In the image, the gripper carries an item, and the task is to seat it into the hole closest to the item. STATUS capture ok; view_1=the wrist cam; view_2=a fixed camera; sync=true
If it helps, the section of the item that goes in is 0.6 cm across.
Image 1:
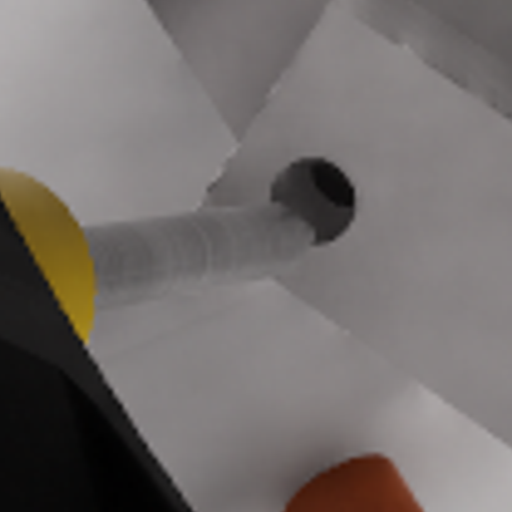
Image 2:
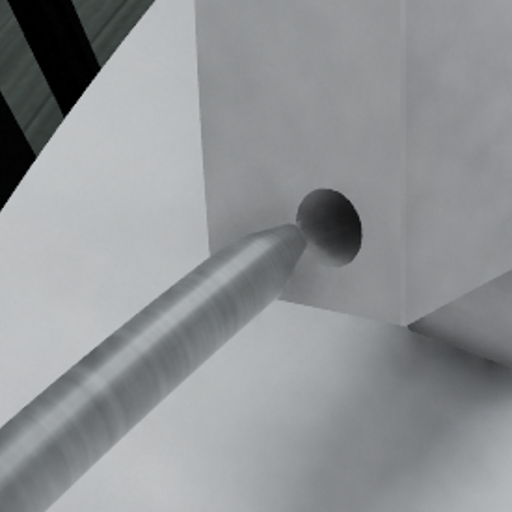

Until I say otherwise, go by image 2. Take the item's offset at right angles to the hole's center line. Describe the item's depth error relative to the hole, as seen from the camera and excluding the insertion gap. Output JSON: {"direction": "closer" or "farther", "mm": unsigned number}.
{"direction": "closer", "mm": 2}

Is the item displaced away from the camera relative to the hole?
No

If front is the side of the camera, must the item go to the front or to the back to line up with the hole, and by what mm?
To the back, 2 mm.

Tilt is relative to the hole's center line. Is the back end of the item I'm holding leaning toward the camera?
No.

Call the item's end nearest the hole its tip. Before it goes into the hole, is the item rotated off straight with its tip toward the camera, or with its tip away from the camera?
It's rotated with its tip toward the camera.

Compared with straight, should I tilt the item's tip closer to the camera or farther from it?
Farther from the camera.

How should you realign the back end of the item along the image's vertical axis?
Tilt it up
